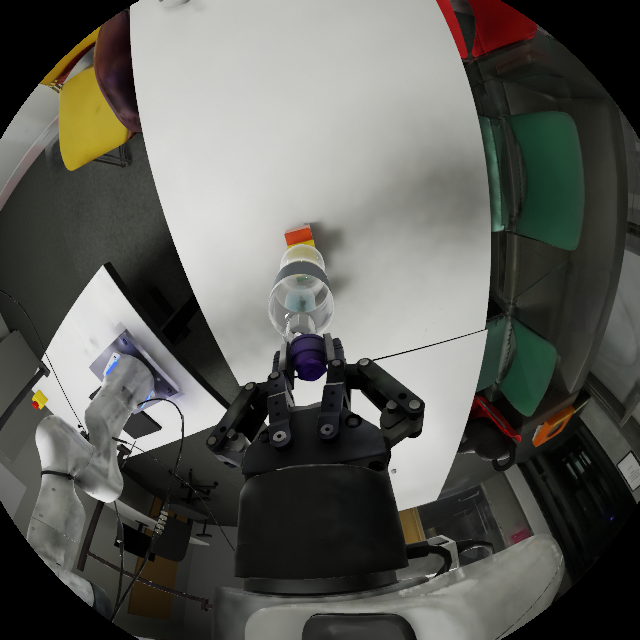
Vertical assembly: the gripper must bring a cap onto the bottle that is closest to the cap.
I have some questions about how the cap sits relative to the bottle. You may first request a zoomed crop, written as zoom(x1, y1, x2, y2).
zoom(260, 310, 360, 410)
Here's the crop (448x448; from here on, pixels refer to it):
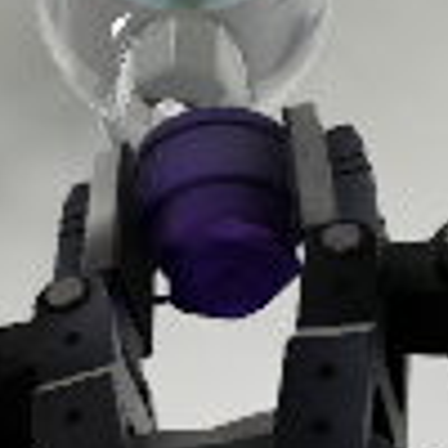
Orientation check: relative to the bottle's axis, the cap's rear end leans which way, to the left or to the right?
Right
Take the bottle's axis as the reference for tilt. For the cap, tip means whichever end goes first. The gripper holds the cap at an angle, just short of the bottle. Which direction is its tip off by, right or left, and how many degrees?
Left, 3.1 degrees
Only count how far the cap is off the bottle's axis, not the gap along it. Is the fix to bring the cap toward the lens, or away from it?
Toward the lens, 1.6 mm.
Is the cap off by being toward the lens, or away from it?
Away from the lens, 1.6 mm.
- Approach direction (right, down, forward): [-0.05, -0.48, 0.87]
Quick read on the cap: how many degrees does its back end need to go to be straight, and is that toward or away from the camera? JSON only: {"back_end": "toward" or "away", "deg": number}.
{"back_end": "toward", "deg": 11.2}
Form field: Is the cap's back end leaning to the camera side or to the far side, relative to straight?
The back end leans 11.2° to the far side.
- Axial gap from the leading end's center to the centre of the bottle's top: 1.31 cm
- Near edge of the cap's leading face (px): x=218, y=103
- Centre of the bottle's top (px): x=181, y=121
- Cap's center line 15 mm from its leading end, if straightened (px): x=218, y=213
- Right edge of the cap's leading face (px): x=301, y=161
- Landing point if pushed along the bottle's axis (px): x=215, y=128
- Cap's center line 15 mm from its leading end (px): x=222, y=225
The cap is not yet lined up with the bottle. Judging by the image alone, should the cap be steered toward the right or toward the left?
Toward the left
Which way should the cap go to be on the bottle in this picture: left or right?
left
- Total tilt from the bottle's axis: 11.6 degrees
